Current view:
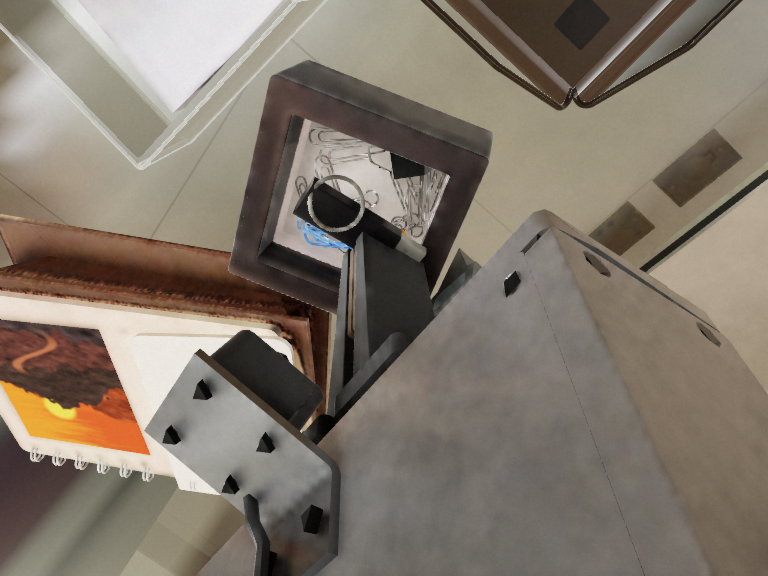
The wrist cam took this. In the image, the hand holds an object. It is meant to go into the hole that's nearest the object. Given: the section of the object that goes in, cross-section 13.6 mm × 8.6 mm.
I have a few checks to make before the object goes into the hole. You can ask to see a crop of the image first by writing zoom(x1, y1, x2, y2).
zoom(300, 170, 500, 370)
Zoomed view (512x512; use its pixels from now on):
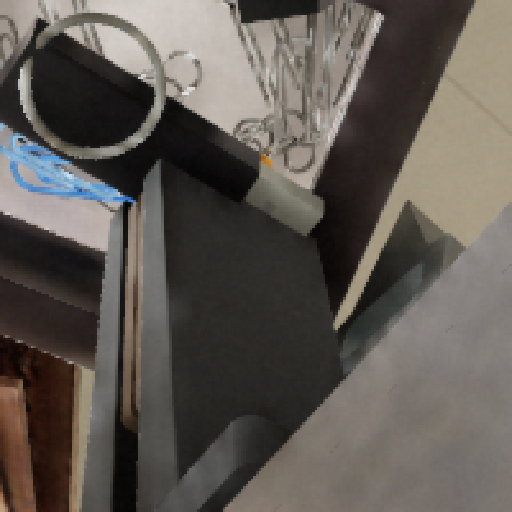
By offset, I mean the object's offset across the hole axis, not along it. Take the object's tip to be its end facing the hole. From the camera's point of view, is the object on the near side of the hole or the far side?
The near side.
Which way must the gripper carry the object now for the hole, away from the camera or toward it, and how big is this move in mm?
Away from the camera, 4.4 mm.
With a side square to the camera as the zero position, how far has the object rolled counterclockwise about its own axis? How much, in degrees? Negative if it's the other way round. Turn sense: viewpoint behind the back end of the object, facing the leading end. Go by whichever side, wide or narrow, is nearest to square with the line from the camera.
-28
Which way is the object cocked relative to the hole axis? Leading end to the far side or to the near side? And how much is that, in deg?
Far side, 8°
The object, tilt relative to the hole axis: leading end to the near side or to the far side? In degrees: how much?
Far side, 8°
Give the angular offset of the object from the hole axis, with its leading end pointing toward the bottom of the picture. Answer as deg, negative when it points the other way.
-10
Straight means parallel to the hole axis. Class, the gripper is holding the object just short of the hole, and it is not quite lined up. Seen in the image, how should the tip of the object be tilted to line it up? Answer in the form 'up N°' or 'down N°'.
down 10°
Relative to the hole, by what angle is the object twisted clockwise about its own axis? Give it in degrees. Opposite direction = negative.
0
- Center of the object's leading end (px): (299, 236)
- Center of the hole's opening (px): (381, 310)
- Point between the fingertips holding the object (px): (213, 233)
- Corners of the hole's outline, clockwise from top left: (348, 325), (425, 256), (418, 294), (337, 365)
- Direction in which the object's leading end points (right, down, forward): [0.83, 0.47, 0.30]
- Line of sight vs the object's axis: 71°
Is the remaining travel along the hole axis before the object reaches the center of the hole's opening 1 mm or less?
No
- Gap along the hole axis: 17.4 mm
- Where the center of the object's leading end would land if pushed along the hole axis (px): (388, 314)
